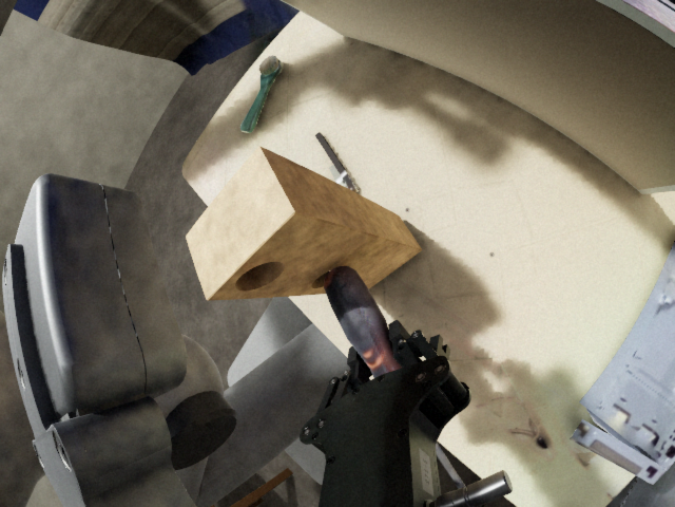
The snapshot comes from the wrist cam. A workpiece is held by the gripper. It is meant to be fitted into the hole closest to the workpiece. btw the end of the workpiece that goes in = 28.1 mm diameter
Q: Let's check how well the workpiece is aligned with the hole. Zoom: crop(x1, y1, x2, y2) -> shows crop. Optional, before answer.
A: crop(250, 210, 450, 410)
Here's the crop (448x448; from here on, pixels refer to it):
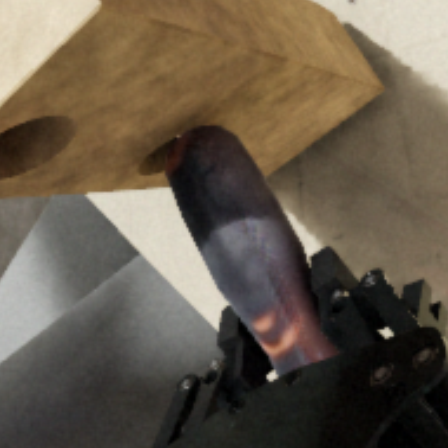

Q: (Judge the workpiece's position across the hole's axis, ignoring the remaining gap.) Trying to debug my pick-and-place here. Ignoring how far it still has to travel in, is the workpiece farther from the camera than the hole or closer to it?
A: Closer

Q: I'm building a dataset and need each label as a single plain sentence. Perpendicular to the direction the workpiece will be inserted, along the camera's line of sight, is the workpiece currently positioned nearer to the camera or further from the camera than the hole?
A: It is positioned nearer to the camera.

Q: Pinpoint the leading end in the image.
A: [189, 134]

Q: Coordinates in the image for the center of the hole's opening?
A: [177, 151]

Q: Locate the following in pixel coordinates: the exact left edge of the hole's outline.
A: [138, 173]

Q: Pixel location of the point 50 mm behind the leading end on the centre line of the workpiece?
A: [266, 274]

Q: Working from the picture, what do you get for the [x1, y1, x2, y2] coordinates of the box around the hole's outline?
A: [137, 126, 217, 175]

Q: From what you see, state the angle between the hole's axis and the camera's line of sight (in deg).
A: 72.9°

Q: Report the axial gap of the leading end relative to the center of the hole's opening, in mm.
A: 0.9 mm

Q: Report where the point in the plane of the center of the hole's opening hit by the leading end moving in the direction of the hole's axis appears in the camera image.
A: [187, 131]

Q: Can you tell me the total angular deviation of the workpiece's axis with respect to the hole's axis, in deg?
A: 1.0°
